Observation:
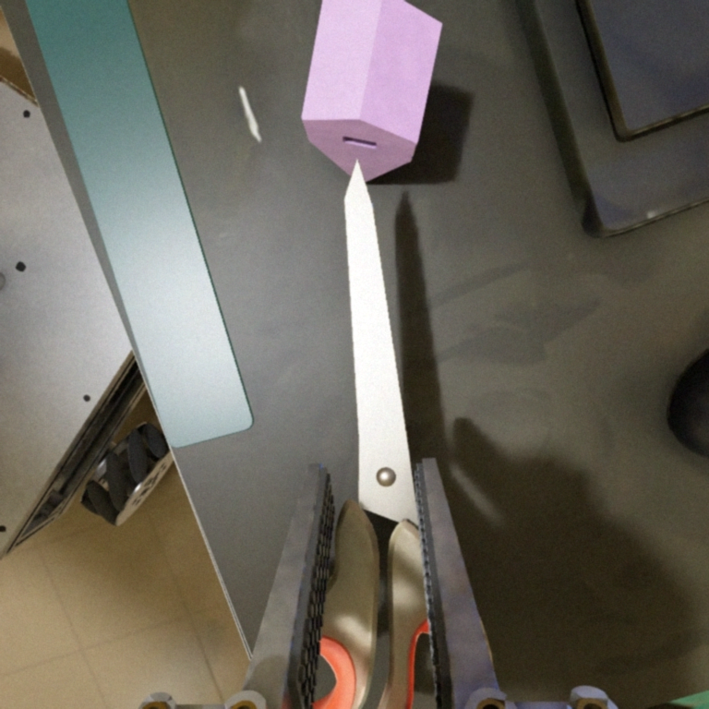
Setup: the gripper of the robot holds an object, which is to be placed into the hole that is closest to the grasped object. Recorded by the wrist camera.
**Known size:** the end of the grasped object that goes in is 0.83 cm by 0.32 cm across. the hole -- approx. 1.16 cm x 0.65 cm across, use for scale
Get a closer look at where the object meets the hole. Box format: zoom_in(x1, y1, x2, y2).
zoom_in(260, 100, 390, 230)
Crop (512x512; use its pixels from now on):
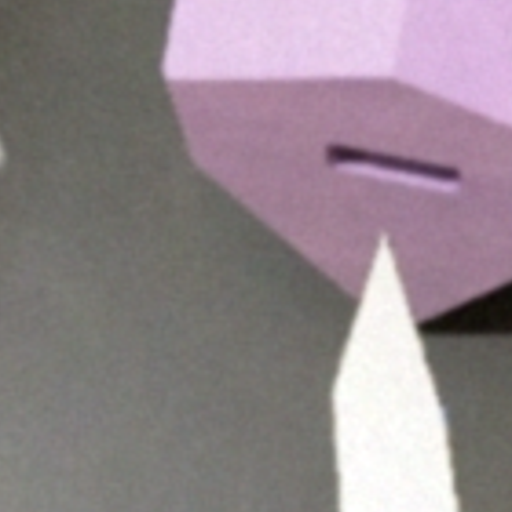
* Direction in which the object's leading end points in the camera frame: [-0.03, -0.99, -0.11]
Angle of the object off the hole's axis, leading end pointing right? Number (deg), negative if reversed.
-13
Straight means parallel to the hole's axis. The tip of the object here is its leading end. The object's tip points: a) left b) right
a
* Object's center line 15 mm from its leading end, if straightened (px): (349, 409)
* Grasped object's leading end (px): (384, 231)
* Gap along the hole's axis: 5.9 mm
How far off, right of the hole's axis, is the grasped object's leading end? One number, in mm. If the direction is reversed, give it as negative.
0.3
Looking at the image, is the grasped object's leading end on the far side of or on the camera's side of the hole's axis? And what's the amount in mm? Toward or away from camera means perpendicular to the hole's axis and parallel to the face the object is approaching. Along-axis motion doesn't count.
Camera's side, 2.5 mm
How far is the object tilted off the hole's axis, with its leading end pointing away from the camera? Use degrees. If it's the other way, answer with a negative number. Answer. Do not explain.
1
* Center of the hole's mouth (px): (393, 168)
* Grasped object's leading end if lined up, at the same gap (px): (379, 238)
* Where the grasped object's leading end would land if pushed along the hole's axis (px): (398, 160)
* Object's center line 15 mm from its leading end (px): (389, 412)
